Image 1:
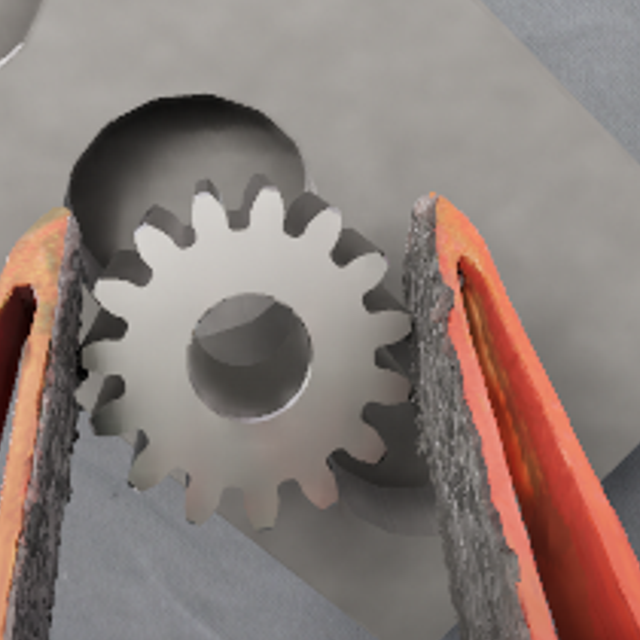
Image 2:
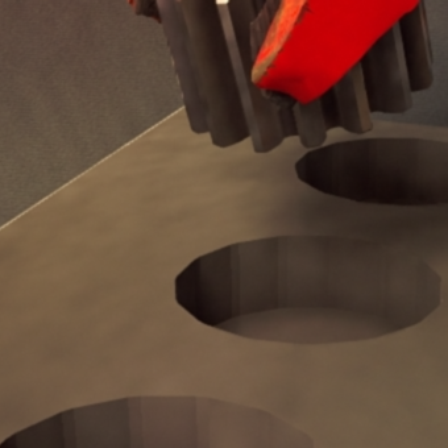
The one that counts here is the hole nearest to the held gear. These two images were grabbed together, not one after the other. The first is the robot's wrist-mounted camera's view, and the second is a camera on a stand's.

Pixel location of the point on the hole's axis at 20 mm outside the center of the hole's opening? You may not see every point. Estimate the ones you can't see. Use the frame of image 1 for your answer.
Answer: [195, 262]
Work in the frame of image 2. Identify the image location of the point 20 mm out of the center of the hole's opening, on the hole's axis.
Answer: [310, 174]
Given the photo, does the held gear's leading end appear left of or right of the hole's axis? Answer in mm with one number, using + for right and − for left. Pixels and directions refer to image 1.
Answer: 6.0
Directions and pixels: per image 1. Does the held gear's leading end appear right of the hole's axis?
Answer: Yes
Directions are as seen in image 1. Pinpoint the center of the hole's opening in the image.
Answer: [191, 218]
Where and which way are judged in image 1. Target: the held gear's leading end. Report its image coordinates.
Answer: [241, 314]
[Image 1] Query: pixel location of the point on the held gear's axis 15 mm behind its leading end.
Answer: [246, 337]
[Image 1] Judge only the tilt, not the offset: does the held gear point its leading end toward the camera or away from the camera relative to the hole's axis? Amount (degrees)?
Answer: 14.9° away
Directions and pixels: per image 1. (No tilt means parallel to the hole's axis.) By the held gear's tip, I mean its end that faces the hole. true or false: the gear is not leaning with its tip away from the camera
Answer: false
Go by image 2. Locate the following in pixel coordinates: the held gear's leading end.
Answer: [311, 92]
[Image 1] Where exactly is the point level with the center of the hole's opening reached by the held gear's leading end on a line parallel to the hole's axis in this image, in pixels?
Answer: [227, 234]
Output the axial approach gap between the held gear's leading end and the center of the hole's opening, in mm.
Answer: 32.0
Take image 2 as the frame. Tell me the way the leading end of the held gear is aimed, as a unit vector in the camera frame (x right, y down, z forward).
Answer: [0.20, 0.81, 0.55]
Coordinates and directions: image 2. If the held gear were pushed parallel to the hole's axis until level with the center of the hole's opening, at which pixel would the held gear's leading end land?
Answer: [309, 268]
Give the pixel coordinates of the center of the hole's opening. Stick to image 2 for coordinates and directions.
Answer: [309, 284]
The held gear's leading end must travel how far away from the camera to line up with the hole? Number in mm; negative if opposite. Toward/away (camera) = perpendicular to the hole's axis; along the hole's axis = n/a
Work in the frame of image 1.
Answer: -4.1
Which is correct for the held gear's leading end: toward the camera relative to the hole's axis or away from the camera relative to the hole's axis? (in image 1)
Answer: Away
